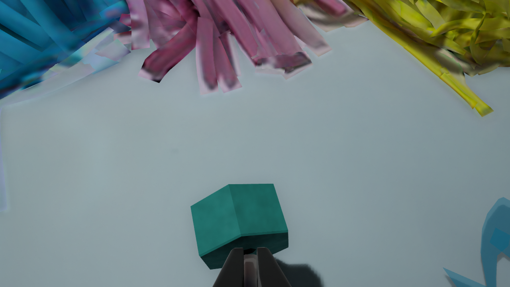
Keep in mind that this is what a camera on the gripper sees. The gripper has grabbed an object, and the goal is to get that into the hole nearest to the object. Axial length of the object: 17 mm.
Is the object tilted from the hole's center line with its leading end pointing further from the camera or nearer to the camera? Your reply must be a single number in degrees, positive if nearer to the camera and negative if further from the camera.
+5
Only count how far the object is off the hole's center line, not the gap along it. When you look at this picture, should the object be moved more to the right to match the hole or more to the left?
left
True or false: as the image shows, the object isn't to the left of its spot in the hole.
True
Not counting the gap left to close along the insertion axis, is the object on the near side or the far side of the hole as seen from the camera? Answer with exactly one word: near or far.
near
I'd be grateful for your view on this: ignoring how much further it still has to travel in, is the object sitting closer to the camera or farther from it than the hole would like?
closer
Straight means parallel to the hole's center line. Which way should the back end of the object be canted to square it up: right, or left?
It should be canted right.
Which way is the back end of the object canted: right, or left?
It's canted left.
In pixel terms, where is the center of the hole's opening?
(247, 251)
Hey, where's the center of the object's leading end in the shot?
(250, 255)
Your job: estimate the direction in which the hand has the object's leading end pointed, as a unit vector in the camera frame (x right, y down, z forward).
[-0.01, -0.88, 0.47]
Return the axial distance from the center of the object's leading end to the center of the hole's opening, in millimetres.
2 mm
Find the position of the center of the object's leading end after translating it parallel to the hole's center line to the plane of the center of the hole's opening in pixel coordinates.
(248, 248)
